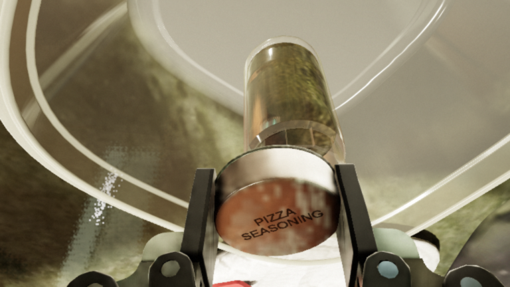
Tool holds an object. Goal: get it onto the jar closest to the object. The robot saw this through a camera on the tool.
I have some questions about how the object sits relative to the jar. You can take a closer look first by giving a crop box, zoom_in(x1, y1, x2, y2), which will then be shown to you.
zoom_in(110, 17, 380, 287)
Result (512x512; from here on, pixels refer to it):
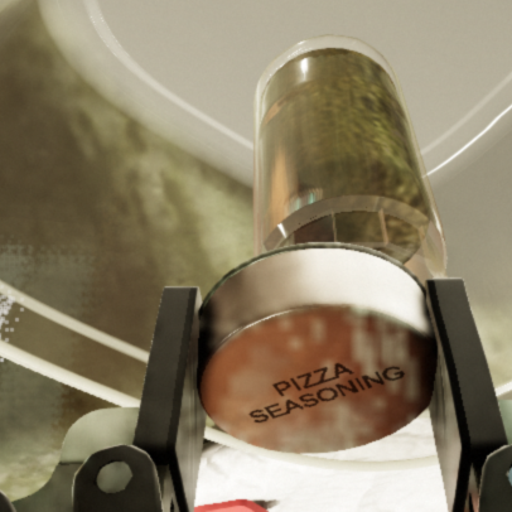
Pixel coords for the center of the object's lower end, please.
(313, 326)
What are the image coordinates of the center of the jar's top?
(357, 312)
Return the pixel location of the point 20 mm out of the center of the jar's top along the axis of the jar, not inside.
(368, 393)
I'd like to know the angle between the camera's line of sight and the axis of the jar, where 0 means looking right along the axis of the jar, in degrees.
47.2°
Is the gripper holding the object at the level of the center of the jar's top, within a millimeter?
no
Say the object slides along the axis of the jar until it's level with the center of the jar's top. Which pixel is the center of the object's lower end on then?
(311, 301)
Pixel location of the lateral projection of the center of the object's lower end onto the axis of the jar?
(361, 337)
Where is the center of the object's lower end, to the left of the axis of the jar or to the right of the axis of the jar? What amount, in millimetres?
left, 9 mm
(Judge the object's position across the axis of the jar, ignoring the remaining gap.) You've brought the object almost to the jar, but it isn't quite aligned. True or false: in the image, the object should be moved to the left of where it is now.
False
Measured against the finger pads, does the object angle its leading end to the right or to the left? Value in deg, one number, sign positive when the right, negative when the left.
-3.8
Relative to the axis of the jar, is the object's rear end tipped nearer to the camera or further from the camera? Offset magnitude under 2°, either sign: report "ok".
ok
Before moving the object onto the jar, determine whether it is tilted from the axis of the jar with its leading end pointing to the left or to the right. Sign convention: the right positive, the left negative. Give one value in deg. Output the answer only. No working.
-1.1
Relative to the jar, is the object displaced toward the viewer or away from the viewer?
Toward the viewer
